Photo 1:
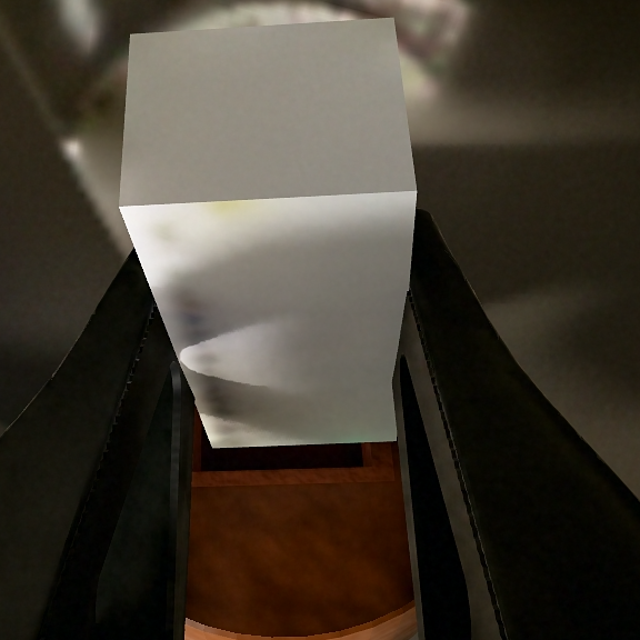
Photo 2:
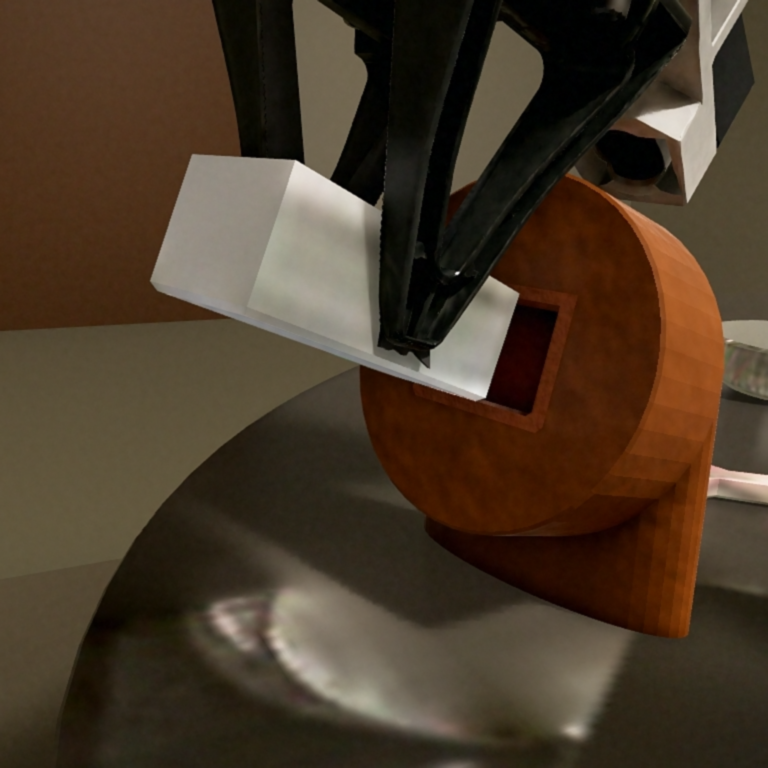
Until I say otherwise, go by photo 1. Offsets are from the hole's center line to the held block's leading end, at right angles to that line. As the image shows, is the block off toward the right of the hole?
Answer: Yes
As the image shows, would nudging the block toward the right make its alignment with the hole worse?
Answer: Yes
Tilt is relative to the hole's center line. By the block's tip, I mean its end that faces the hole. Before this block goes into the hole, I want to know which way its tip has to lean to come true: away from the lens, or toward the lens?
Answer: Toward the lens
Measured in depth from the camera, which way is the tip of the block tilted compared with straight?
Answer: Away from the camera
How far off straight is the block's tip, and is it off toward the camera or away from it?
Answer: 5°, away from the camera
